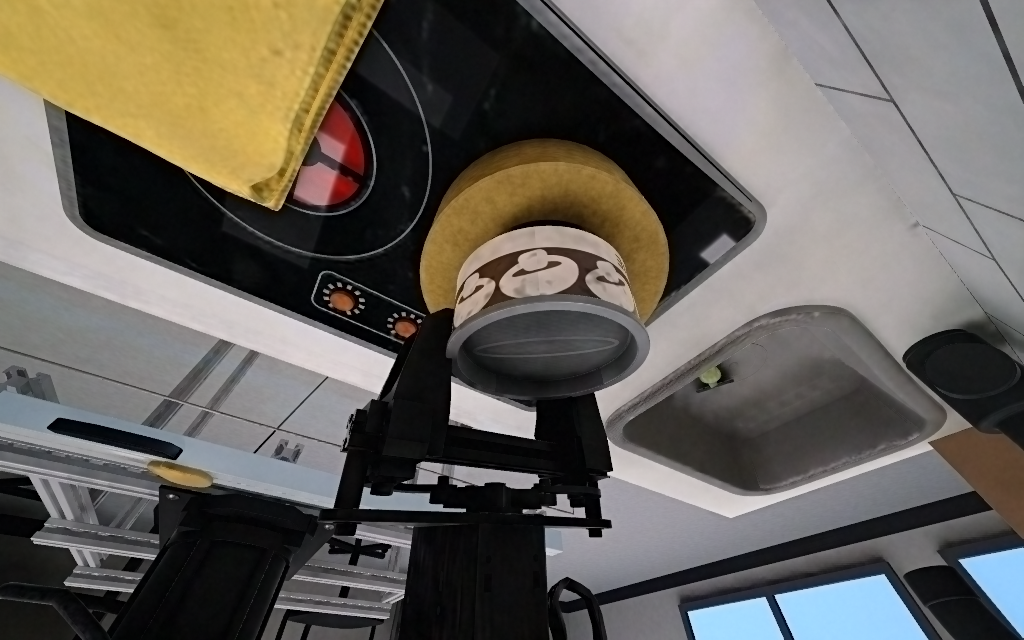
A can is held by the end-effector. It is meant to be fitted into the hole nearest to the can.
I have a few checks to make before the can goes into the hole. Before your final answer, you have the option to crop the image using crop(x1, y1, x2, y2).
crop(360, 10, 730, 380)
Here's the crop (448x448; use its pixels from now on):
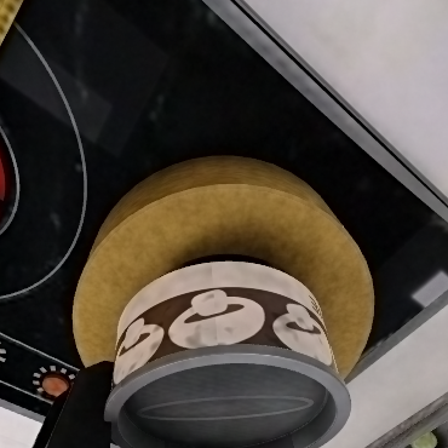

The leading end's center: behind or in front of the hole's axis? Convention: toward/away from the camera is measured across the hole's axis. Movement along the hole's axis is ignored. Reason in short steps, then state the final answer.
Leading end at (218, 340), hole at (221, 340)
Gap along the axis ≈ 13.8 mm
Pushed straight in, it lands at (216, 316)
Its miss has a component of 24.1 px toward the viewer
Scale that way ≈ 2.36 px/mm
Offset = 24.1 / 2.36 = 10.2 mm
Answer: In front

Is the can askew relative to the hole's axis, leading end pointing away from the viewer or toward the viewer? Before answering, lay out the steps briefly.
Leading end at (218, 340)
30 mm back along its center line: (225, 424)
If it were straight, that would be at (225, 408)
The difference has a component of 18.8 px away from the viewer
At about 2.56 px/mm, that's 18.8 / 2.56 = 7.3 mm
Its back end leans asin(7.3 / 30) = 14° that way, so its leading end points toward the viewer
Answer: Toward
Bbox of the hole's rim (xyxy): [130, 254, 313, 404]
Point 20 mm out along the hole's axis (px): (225, 377)
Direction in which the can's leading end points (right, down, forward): [-0.01, -0.82, 0.57]
